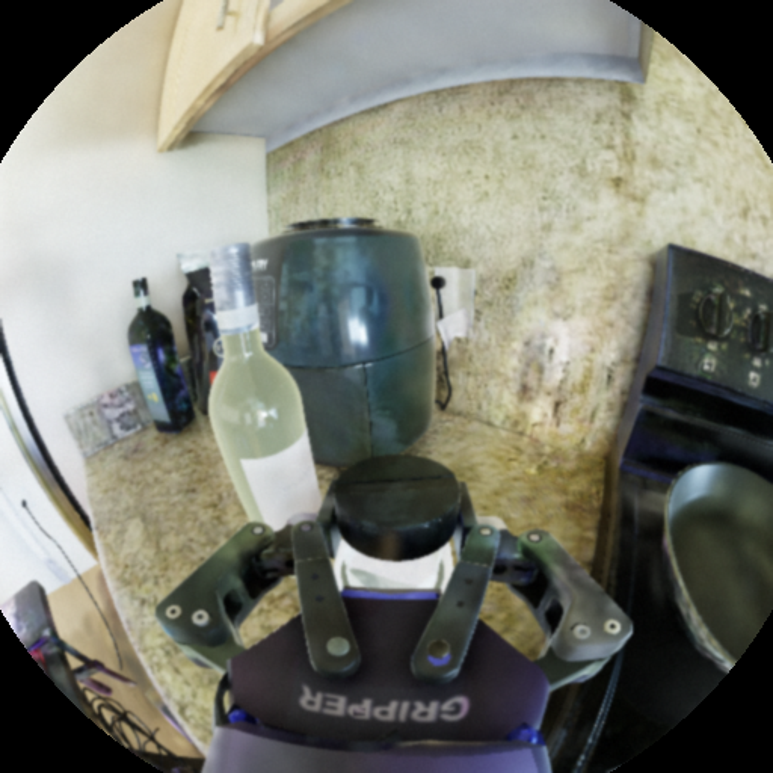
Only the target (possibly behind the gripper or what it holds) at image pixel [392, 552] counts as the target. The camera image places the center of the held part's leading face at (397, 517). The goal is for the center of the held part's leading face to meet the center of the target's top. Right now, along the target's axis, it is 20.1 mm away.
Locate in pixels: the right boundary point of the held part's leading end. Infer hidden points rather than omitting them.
(455, 515)

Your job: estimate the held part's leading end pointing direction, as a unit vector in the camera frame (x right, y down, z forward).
[0.02, 0.96, 0.30]

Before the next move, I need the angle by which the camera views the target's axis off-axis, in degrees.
33

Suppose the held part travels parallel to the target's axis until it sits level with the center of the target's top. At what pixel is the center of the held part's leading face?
(397, 542)

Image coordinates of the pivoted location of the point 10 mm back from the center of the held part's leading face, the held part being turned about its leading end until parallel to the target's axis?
(397, 503)

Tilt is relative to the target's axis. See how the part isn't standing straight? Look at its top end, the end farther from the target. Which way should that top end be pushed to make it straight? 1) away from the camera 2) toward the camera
2

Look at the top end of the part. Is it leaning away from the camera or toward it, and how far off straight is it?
Away from the camera, 9 degrees

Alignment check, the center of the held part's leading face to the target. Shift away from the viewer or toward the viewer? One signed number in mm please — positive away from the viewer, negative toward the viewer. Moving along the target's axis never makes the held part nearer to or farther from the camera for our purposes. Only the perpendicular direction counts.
-6.6

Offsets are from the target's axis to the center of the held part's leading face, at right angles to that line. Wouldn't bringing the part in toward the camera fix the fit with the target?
Yes
